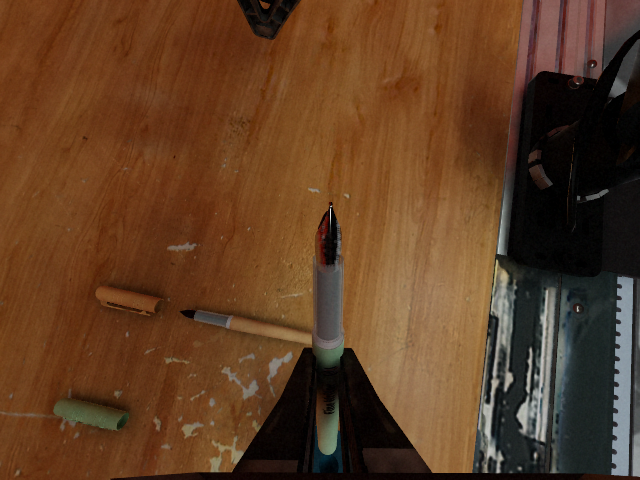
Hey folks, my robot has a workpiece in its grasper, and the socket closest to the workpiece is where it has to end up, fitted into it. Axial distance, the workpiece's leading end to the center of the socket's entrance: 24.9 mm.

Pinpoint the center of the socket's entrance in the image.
(328, 466)
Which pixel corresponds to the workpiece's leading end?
(327, 444)
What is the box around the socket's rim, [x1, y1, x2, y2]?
[319, 454, 338, 478]
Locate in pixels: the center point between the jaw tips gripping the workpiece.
(327, 357)
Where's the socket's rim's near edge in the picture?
(328, 478)
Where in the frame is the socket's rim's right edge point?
(338, 466)
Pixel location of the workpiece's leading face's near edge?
(327, 456)
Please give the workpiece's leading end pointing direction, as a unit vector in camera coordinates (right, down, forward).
[0.01, 0.89, 0.46]
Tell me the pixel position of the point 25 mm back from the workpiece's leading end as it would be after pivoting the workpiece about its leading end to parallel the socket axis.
(327, 413)
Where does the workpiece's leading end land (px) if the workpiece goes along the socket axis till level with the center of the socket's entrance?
(327, 470)
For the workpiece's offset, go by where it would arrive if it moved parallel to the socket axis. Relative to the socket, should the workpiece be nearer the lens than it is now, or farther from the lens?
Farther
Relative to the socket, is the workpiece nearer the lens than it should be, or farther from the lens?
Nearer
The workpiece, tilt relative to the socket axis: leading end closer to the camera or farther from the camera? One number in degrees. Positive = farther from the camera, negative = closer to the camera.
4
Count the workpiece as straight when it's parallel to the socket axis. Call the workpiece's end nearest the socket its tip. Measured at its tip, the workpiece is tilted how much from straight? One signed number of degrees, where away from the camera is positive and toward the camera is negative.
+4°
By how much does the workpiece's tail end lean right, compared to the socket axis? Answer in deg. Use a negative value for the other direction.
0
